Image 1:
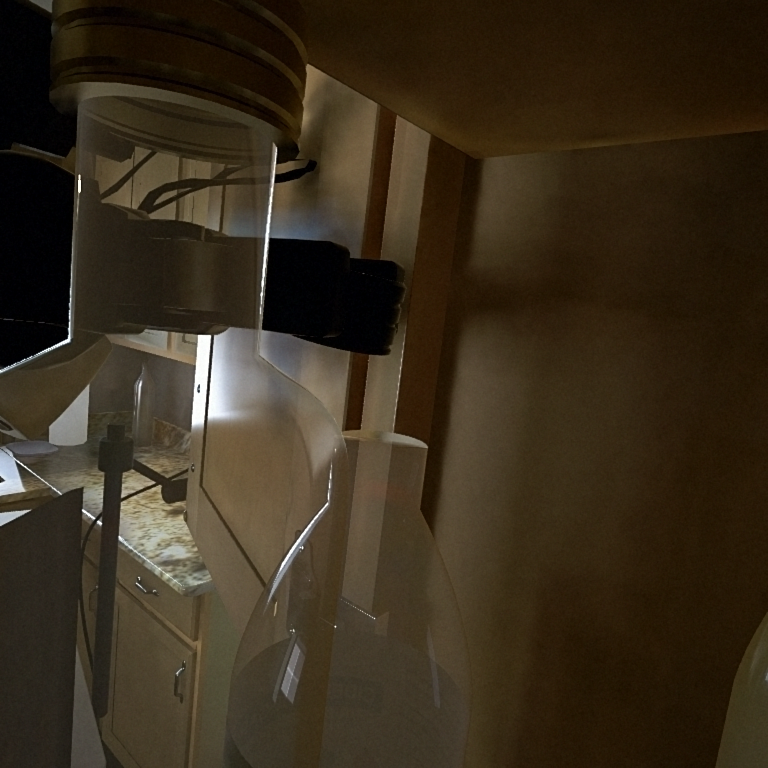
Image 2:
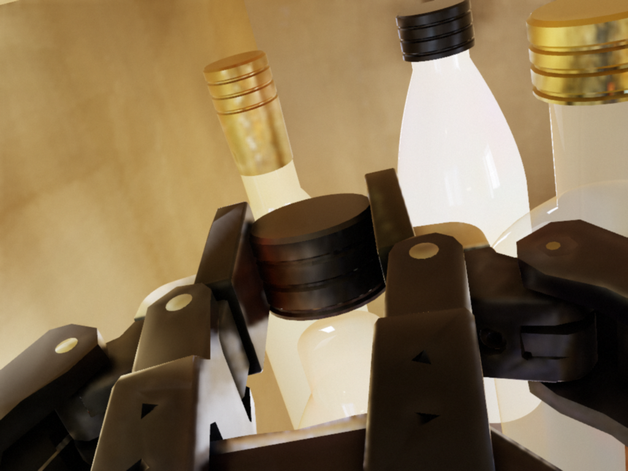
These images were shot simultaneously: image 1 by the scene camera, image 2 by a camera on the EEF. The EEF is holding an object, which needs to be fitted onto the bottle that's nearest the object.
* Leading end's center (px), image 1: [336, 341]
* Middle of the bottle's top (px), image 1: [380, 441]
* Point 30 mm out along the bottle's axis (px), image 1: [394, 328]
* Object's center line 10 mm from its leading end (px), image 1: [344, 304]
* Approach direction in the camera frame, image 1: [-0.11, 0.99, 0.13]
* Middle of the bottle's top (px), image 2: [341, 337]
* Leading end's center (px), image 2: [328, 289]
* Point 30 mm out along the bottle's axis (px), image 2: [314, 242]
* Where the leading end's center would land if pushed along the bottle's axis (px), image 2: [352, 371]
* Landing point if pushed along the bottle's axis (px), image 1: [326, 431]
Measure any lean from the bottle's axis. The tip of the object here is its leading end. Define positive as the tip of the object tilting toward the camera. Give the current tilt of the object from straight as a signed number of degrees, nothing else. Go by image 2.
8
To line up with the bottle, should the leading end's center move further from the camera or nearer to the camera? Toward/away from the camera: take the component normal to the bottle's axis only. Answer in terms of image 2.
Further
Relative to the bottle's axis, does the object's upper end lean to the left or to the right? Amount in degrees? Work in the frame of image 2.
1° right
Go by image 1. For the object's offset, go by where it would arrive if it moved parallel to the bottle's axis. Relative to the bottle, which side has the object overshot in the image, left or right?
Left
